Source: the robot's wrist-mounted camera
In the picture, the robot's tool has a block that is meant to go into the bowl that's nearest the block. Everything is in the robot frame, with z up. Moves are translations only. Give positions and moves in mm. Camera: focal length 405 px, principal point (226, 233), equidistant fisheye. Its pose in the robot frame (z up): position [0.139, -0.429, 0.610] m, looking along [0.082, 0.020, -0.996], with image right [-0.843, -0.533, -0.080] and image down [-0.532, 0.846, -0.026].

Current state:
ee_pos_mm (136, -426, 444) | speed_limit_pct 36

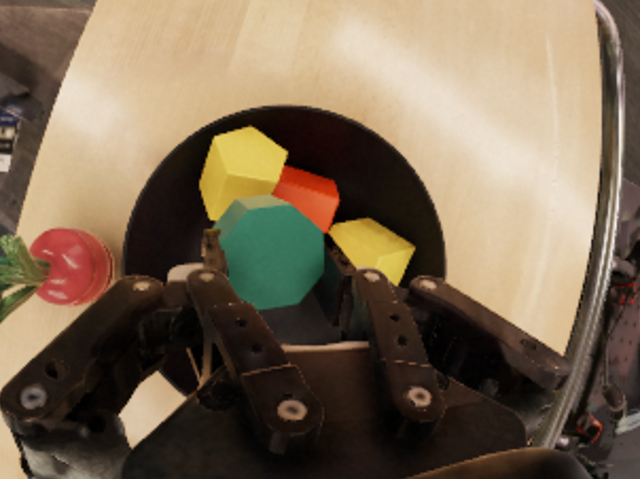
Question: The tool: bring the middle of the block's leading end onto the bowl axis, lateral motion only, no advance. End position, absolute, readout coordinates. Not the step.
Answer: (114, -421, 444)
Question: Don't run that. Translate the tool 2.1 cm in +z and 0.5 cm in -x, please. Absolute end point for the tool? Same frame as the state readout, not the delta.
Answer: (131, -426, 465)
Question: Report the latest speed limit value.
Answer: 36%
